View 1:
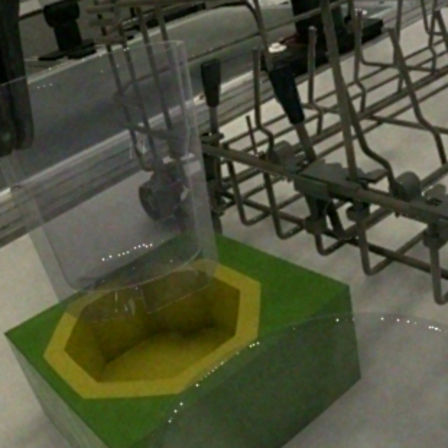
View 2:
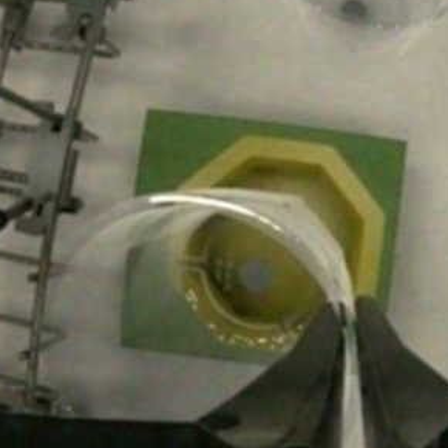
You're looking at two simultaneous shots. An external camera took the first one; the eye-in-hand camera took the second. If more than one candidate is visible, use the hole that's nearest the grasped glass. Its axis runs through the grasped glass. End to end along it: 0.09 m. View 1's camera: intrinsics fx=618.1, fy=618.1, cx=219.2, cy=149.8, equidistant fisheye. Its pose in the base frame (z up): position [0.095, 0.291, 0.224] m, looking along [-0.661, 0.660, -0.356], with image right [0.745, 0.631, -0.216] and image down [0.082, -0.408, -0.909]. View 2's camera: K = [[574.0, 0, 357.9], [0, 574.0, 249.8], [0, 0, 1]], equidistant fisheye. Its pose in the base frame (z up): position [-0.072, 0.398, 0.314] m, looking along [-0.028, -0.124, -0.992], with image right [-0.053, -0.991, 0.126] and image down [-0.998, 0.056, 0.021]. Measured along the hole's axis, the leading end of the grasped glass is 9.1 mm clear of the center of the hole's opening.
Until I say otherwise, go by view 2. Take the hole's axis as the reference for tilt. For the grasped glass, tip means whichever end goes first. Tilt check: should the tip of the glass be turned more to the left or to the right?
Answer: left
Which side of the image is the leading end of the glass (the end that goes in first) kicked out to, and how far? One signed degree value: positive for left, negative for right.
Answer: -9°
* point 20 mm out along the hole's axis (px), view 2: (274, 245)
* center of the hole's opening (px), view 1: (152, 321)
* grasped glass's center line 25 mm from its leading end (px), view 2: (245, 290)
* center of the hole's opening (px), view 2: (275, 245)
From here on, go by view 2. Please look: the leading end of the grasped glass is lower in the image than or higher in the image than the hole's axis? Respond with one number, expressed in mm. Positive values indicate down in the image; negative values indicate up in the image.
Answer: +9.9
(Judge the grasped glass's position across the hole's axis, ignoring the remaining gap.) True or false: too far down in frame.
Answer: True
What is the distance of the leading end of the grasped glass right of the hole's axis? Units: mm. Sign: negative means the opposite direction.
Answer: -6.0
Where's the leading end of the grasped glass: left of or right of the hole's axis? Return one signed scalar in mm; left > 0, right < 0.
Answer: +6.0
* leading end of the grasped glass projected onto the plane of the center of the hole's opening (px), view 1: (147, 306)
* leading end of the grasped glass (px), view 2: (259, 271)
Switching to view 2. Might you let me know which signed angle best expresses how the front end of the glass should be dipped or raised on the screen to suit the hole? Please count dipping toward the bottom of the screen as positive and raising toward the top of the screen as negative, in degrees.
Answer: +12°
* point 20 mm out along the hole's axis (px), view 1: (138, 279)
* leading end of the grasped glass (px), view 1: (141, 288)
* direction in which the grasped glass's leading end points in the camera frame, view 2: [0.03, -0.22, 0.97]
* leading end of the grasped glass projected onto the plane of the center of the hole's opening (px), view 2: (260, 270)
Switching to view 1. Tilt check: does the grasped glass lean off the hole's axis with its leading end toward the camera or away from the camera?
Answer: toward
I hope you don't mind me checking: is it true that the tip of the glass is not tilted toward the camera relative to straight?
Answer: No
